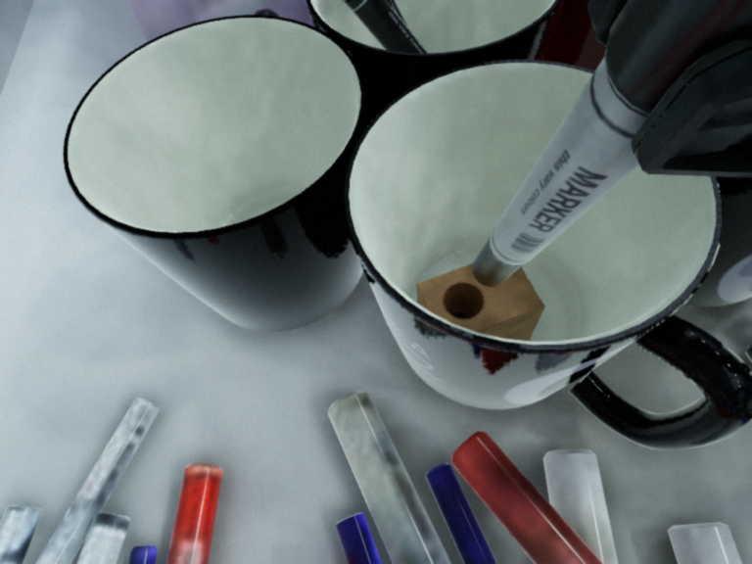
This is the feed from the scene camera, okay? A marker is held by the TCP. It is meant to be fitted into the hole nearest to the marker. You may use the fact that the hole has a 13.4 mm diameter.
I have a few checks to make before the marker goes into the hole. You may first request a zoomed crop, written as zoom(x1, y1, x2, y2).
zoom(370, 180, 620, 430)
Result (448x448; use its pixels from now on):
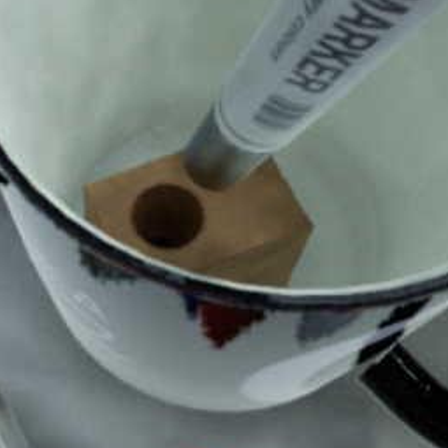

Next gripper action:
Swing the marker's rear end 7° to the left and 17° further from the camera, pivoting on its lower end. Move the marker 6 mm to the left and 4 mm further from the camera. Then guide it straight in.

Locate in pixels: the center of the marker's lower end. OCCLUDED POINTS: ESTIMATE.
(215,160)

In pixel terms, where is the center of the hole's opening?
(167,215)

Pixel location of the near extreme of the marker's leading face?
(208,191)

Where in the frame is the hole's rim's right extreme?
(203,222)

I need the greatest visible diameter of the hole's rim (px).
73 px

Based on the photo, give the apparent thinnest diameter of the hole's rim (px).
63 px

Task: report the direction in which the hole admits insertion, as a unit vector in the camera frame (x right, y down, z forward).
[0.09, 0.48, 0.87]

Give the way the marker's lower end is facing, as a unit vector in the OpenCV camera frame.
[0.04, 0.19, 0.98]

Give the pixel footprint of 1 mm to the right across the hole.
5.4

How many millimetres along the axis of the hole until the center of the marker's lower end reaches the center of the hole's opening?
29 mm

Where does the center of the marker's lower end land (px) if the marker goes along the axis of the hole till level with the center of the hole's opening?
(198,238)
